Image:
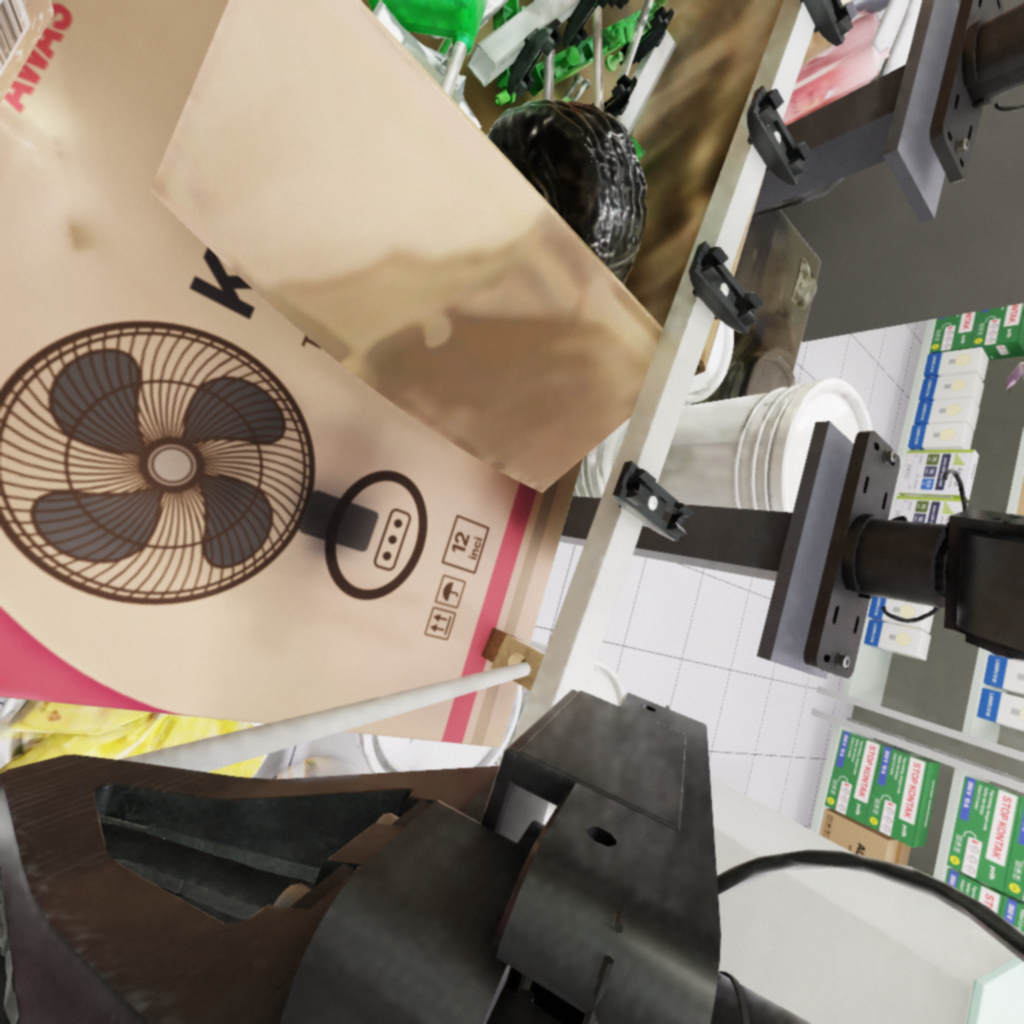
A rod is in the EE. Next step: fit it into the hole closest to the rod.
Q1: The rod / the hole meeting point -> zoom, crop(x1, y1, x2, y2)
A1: crop(500, 620, 600, 720)
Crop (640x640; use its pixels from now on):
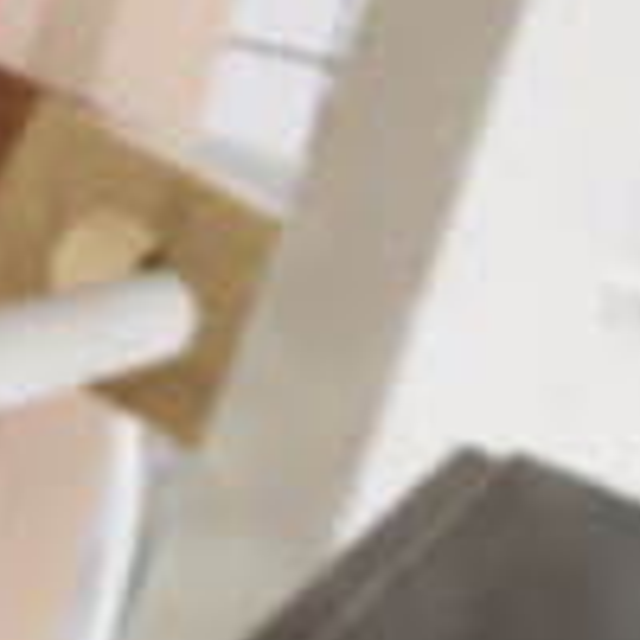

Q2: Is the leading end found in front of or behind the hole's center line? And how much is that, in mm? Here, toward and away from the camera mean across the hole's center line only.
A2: 8.3 mm in front

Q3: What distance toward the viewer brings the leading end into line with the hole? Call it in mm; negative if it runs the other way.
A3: -8.3
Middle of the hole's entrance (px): (106, 275)

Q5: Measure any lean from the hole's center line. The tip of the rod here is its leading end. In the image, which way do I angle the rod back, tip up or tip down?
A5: Tip down

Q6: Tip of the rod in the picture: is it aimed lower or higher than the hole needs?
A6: higher
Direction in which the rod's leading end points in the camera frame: [0.41, 0.15, 0.90]
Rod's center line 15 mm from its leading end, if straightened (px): (73, 291)
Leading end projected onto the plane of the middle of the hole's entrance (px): (184, 322)

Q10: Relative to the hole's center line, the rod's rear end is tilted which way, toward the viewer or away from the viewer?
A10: Toward

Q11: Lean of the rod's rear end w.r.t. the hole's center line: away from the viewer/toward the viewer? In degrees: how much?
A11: 6° toward
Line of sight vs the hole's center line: 27°
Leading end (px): (154, 314)
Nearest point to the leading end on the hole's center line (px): (75, 266)
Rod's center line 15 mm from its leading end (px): (80, 334)
